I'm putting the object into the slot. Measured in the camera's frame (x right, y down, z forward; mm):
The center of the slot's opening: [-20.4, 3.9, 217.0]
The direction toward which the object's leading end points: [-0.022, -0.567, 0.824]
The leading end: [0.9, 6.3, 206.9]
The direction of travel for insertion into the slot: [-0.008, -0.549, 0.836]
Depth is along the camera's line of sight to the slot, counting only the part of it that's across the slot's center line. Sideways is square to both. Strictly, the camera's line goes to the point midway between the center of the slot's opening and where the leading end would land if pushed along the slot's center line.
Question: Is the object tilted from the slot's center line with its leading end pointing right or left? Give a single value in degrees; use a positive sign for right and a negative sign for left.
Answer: -1
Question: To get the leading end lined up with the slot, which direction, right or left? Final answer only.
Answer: left
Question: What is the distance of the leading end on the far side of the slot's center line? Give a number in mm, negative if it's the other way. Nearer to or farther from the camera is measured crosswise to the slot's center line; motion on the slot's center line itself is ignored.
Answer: -4.9
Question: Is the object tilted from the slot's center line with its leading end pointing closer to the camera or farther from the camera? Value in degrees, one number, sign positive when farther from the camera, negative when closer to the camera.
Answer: -1
